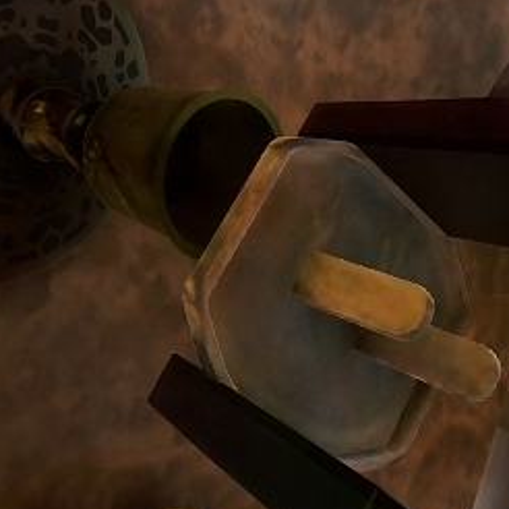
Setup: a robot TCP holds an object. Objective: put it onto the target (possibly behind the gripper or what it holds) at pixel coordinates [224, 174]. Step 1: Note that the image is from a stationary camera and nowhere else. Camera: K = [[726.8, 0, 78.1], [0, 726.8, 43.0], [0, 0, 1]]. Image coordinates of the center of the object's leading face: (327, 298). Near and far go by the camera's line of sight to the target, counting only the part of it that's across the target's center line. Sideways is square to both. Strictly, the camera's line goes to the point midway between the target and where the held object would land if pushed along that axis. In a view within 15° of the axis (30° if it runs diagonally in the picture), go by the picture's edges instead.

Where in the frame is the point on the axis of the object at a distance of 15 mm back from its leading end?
(428, 338)
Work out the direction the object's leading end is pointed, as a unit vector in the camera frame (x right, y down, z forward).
[-0.42, 0.04, 0.91]
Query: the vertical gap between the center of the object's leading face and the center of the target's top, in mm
30 mm
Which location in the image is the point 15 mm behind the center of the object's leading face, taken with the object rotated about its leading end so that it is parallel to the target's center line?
(438, 346)
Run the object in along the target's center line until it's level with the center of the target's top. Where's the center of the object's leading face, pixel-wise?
(178, 234)
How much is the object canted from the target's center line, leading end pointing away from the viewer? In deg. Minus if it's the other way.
8
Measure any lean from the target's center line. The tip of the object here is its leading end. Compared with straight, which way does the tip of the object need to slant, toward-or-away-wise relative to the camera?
Toward the camera
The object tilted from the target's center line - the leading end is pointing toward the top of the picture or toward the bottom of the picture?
Down
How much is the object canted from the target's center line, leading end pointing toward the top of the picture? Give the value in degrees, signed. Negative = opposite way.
-2
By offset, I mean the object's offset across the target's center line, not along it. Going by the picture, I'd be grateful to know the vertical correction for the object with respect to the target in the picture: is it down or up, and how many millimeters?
Up, 12 mm
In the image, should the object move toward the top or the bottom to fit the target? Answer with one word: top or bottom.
top
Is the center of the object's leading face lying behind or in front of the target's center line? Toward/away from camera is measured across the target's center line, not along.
In front
